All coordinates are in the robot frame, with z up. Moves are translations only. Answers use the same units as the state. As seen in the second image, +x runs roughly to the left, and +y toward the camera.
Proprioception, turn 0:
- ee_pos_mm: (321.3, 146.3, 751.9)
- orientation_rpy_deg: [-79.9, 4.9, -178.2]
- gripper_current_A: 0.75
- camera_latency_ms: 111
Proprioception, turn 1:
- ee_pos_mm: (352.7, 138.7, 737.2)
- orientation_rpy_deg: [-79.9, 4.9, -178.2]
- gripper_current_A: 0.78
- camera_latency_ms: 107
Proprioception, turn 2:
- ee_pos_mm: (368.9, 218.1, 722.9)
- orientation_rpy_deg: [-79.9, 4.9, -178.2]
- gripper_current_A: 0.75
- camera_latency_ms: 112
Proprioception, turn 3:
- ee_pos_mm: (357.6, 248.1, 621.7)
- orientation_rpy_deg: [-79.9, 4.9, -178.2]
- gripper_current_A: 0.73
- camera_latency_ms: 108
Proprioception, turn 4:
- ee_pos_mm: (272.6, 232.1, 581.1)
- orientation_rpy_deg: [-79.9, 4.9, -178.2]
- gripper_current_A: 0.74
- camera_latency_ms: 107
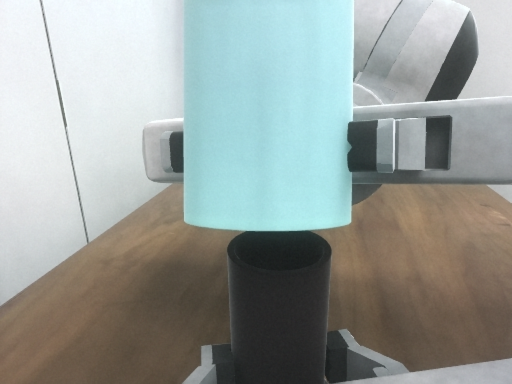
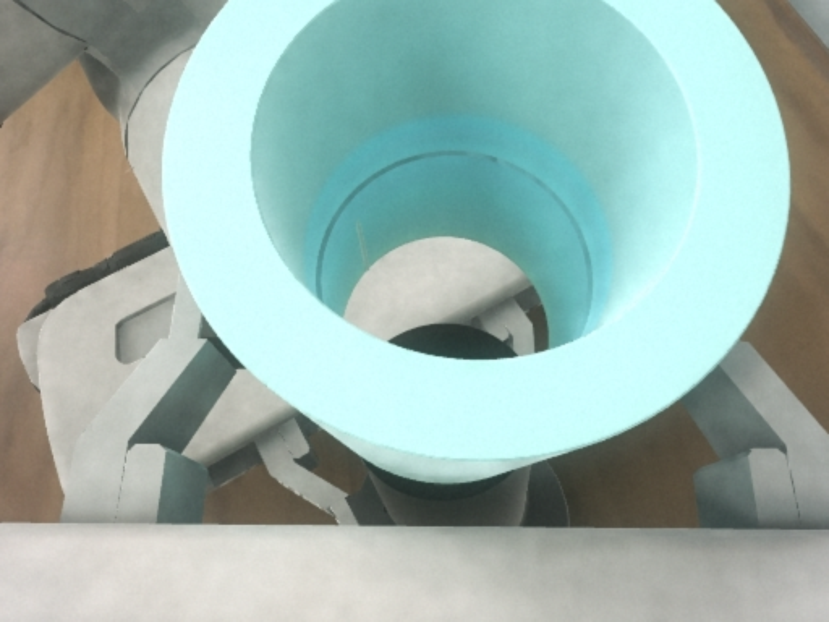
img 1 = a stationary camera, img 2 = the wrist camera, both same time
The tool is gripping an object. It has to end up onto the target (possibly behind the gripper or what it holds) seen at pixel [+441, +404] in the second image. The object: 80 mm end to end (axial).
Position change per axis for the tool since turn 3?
(-85.0, -16.0, -40.6)
